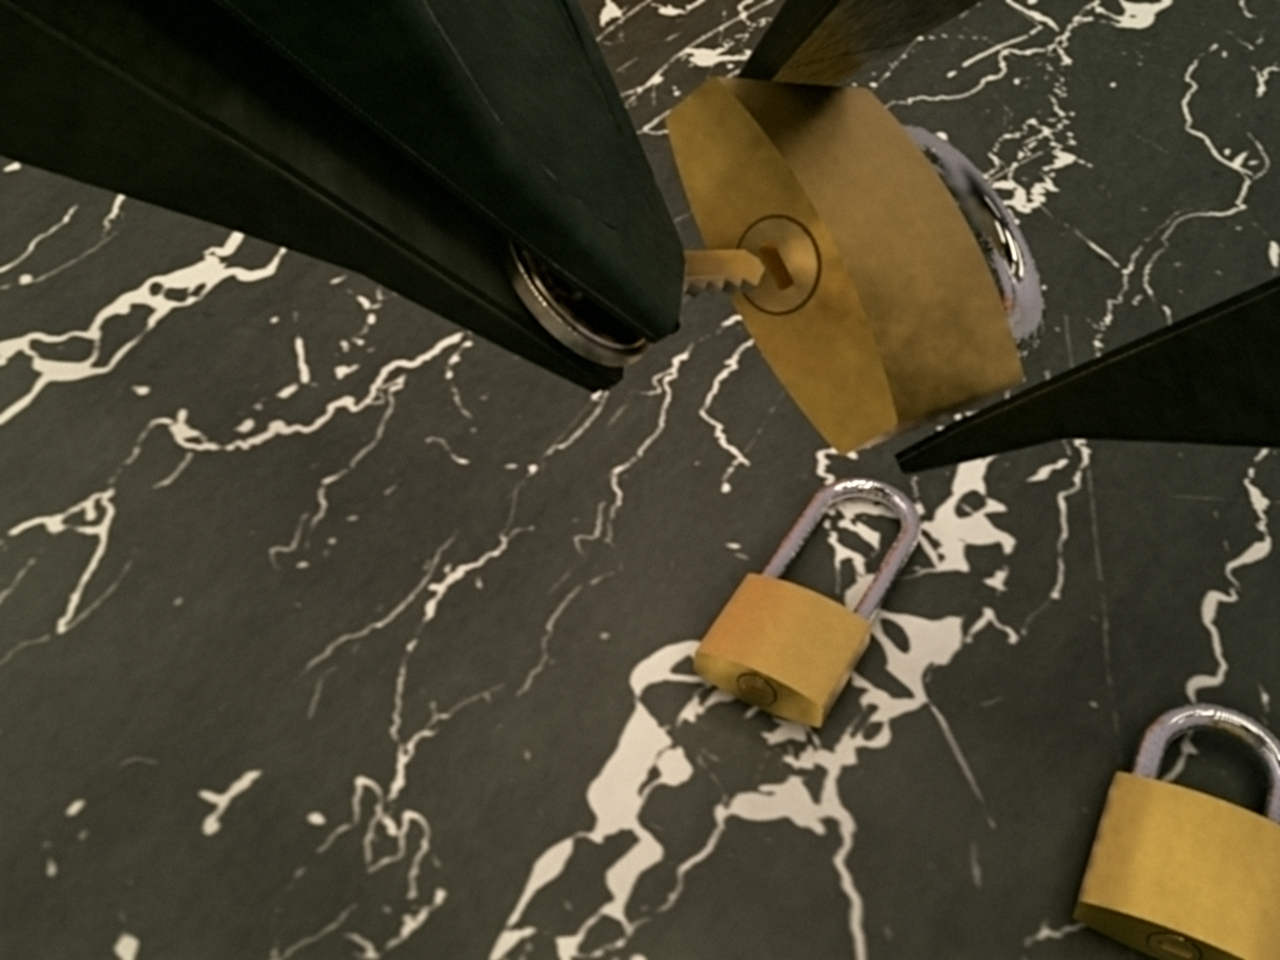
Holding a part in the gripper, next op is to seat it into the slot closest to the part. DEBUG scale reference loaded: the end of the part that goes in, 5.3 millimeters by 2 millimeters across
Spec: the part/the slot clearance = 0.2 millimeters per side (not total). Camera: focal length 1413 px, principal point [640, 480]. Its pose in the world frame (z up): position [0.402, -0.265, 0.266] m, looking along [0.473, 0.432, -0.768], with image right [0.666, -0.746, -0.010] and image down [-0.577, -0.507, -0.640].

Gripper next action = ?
Swing the part's tail end 2.5° down in the image, pivoting on its leading end. Roll it 7.7° clockwise, as seen from its tail end. Move the part 0.6 mm closer to the camera. Then guide it straight in.
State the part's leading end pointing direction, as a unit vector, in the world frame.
[0.86, -0.03, -0.52]
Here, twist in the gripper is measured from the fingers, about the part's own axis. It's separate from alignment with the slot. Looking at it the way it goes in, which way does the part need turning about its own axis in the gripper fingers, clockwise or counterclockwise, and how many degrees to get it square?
10.0° clockwise
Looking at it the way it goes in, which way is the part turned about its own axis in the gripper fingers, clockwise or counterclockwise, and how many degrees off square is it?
10.0° counterclockwise
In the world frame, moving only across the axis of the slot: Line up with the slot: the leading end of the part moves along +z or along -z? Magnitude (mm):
+z, 0.2 mm
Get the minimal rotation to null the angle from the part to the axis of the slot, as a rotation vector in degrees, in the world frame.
[1, -2, 1]
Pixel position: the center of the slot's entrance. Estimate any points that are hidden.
[776, 265]
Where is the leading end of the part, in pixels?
[756, 266]
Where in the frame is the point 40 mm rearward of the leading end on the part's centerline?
[530, 279]
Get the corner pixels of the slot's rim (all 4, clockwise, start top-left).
[756, 247], [771, 237], [795, 283], [781, 293]
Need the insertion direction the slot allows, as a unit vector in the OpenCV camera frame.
[0.59, -0.19, 0.79]
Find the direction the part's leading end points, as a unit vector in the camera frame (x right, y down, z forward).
[0.60, -0.15, 0.79]
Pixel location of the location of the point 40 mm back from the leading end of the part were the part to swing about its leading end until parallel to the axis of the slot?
[535, 297]
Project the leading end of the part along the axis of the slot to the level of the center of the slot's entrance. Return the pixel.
[771, 264]
